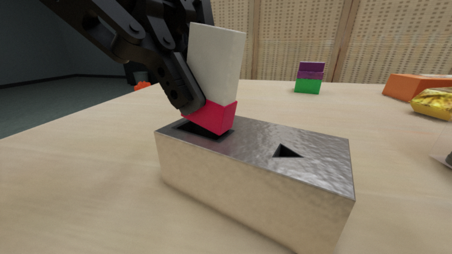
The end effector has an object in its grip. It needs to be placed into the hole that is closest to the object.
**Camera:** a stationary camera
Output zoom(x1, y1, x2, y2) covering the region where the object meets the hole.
zoom(120, 0, 290, 170)
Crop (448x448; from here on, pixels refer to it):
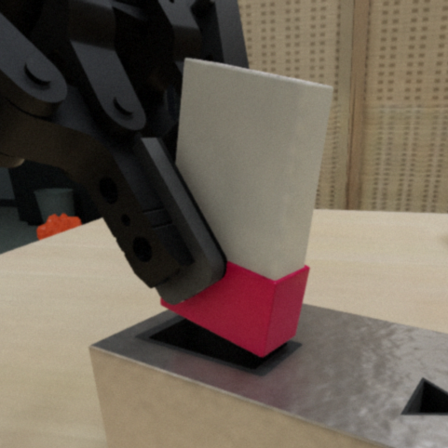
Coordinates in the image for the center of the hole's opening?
(217, 340)
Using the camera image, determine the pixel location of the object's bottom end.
(227, 320)
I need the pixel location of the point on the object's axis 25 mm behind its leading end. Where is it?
(237, 240)
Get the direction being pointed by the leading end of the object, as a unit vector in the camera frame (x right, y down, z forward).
[-0.16, 0.85, 0.51]
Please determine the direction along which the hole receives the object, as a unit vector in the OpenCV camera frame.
[0.00, 0.91, 0.42]
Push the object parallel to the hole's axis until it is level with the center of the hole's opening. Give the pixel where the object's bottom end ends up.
(228, 343)
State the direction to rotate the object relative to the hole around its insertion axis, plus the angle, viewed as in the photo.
counterclockwise, 3°
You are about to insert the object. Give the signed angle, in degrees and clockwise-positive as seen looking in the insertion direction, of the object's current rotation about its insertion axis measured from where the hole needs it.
+3°
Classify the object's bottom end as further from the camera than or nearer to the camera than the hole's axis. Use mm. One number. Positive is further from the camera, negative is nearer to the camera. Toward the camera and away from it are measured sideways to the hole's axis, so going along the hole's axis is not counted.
-2.4
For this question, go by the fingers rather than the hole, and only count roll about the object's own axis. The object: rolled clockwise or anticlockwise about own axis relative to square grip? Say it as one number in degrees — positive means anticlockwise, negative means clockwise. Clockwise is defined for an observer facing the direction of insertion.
-2
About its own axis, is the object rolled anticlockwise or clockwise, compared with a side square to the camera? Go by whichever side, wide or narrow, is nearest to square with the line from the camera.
clockwise
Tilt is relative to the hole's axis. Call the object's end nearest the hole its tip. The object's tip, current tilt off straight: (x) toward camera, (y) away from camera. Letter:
y
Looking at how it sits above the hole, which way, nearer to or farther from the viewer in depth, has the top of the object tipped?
Toward the viewer
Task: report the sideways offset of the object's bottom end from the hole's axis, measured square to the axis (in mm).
4.1 mm
